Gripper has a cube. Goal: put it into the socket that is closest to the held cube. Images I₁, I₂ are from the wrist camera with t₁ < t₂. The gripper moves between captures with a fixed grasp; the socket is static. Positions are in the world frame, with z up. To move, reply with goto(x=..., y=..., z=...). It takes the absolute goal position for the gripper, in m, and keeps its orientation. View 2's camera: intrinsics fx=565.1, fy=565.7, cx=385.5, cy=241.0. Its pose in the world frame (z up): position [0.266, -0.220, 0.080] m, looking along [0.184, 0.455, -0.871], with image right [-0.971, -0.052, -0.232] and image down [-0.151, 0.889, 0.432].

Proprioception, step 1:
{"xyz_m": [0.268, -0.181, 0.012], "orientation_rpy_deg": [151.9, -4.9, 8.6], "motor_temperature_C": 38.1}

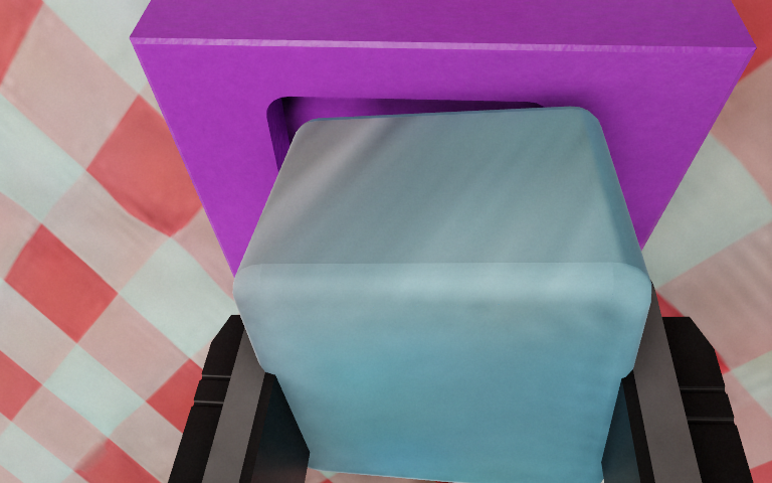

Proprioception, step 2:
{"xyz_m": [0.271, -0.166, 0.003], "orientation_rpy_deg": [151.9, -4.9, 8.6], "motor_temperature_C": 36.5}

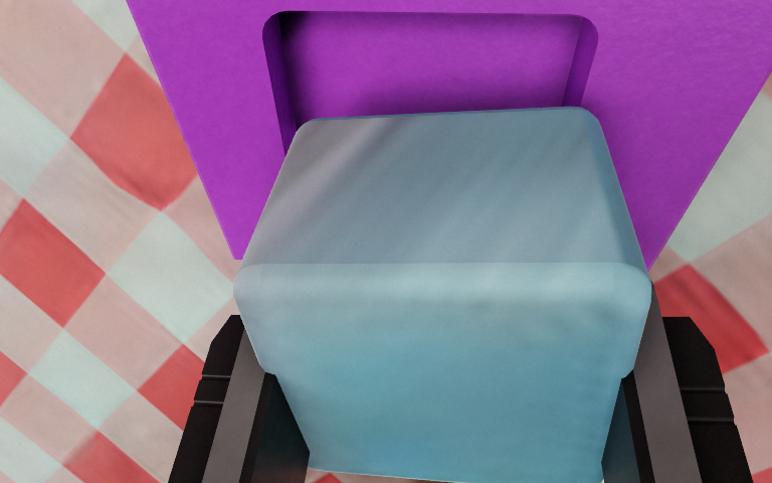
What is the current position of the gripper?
[0.271, -0.166, 0.003]
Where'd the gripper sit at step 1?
[0.268, -0.181, 0.012]
